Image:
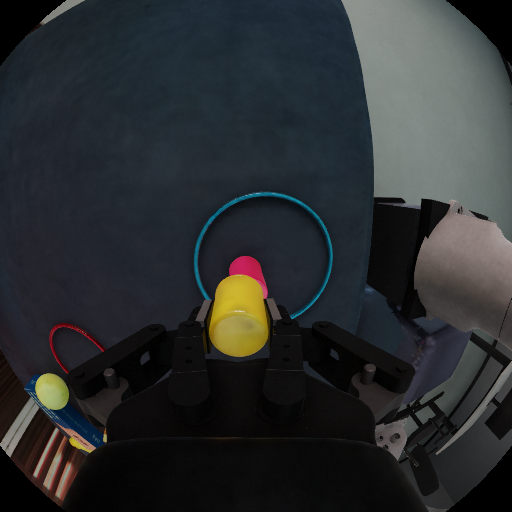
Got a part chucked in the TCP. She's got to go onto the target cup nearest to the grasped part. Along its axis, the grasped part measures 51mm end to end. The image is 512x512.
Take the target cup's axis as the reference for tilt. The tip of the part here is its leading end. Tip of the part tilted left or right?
Right

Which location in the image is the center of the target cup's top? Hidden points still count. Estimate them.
(250, 294)

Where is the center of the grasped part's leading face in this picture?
(239, 296)

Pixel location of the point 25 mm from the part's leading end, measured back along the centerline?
(239, 313)

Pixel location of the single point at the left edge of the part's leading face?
(215, 299)

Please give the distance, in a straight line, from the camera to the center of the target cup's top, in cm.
17.4 cm

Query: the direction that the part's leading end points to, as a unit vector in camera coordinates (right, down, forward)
[-0.06, -0.27, 0.96]

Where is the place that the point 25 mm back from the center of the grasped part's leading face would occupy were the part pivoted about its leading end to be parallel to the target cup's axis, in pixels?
(241, 313)

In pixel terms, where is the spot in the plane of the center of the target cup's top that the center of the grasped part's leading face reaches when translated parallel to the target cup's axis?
(239, 295)
